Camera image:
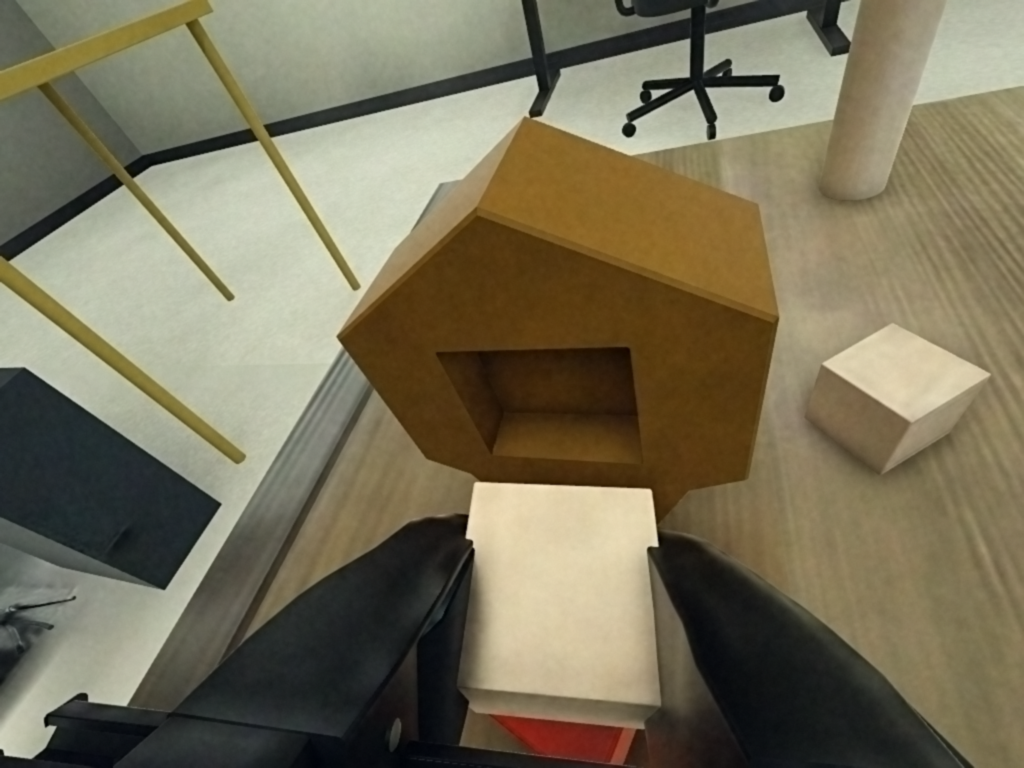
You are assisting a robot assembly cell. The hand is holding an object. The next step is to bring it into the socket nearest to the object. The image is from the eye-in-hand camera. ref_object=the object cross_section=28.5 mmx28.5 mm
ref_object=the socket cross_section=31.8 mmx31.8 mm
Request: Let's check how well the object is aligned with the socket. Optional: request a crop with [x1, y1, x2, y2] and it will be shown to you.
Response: [200, 180, 780, 760]
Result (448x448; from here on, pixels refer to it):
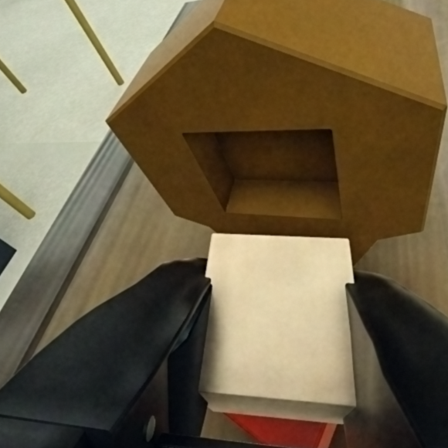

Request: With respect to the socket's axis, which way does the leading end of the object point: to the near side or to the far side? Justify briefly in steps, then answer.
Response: If it were straight, the object would be seen about 67° from end-on
It's seen about 66° from end-on
Its back end leans 67 - 66 = 1° to the near side, so its leading end points to the far side
Final answer: Far side

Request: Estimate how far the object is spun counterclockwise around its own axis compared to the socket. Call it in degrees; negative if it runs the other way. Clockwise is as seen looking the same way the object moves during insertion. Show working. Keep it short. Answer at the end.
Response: Across its leading end, its midline runs from (219, 261) to (340, 267)
Matched to the socket, that would run from (222, 266) to (340, 262)
So it's rolled about 11° clockwise
Final answer: -11

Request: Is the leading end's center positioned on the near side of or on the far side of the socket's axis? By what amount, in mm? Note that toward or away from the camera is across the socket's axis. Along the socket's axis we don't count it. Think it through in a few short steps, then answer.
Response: Leading end at (278, 264), socket at (267, 179)
Gap along the axis ≈ 13.6 mm
Pushed straight in, it lands at (287, 215)
Its miss has a component of 31.1 px to the far side
Scale that way ≈ 2.2 px/mm
Offset = 31.1 / 2.2 = 14.1 mm
Final answer: 14.1 mm to the far side

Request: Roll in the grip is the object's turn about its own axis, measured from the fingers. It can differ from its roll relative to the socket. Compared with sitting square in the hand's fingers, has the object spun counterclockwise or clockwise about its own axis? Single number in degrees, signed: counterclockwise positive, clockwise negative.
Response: 0

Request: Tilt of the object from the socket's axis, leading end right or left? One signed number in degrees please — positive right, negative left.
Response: -8

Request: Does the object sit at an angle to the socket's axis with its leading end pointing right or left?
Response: Left
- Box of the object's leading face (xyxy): [211, 232, 349, 290]
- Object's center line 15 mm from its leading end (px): (277, 332)
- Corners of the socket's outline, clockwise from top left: (181, 132), (331, 128), (342, 219), (225, 212)
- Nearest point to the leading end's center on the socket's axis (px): (255, 230)
